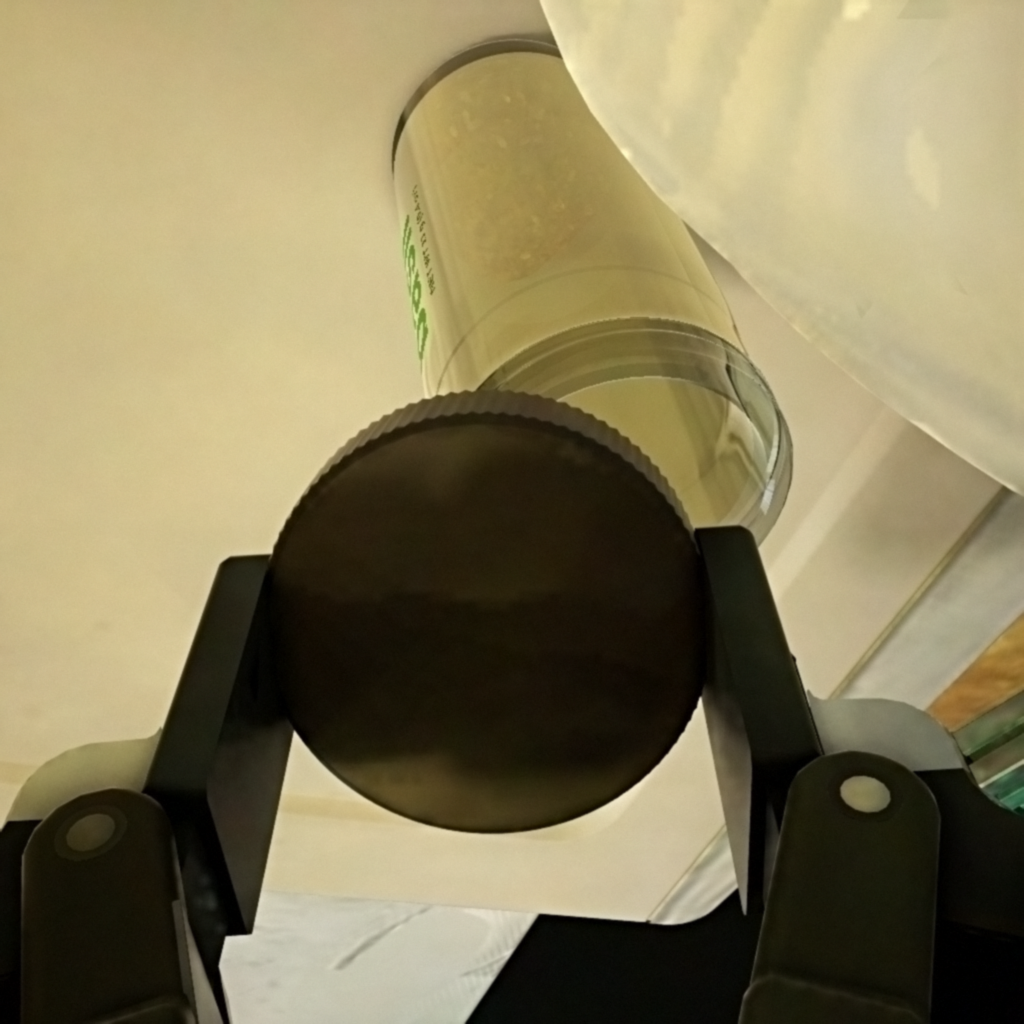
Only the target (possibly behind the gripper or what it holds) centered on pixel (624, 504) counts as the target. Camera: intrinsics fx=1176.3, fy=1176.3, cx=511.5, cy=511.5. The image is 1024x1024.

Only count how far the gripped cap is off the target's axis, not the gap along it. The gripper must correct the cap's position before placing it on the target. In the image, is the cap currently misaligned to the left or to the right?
To the left

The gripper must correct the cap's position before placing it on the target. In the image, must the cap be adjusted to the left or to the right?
To the right

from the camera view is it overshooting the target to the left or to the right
to the left

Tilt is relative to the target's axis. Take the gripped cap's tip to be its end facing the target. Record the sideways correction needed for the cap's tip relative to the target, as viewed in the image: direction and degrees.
Left, 5°

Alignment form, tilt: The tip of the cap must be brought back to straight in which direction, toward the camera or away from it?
The tip must be brought back 26° toward the camera.

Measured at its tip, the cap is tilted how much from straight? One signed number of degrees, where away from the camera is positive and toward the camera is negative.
+26°

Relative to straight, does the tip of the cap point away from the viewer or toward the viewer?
away
